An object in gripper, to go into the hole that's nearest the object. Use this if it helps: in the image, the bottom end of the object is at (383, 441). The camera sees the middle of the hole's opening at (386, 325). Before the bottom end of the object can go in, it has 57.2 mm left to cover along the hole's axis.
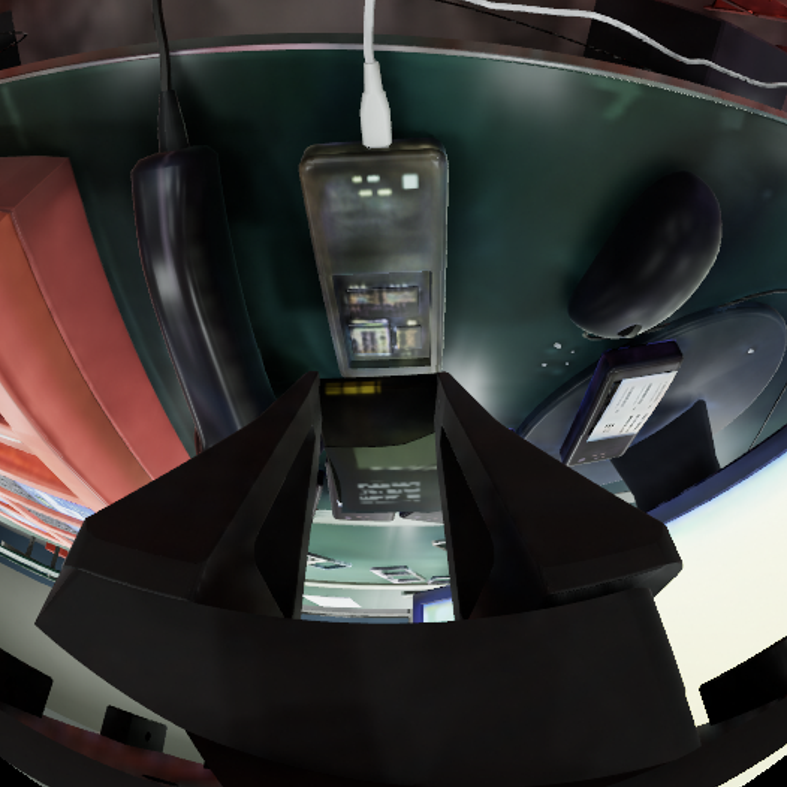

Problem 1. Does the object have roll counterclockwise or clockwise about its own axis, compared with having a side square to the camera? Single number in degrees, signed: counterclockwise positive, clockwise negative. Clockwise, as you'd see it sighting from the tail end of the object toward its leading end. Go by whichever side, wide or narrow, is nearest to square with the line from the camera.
5
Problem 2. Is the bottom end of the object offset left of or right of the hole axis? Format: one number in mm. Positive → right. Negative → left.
-0.8
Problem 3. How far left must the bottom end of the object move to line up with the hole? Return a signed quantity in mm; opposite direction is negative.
-0.8
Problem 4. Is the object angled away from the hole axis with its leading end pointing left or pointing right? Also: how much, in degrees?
0°
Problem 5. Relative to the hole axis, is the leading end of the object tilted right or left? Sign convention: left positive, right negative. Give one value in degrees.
0
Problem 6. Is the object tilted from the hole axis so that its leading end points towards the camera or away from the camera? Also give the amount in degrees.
14° away
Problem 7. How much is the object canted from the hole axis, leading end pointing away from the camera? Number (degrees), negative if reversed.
14
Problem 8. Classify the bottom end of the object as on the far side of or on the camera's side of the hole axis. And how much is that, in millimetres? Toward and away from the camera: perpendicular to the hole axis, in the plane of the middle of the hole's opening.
9.7 mm to the camera's side
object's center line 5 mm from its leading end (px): (383, 453)
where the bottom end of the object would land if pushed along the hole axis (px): (384, 308)
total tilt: 14°
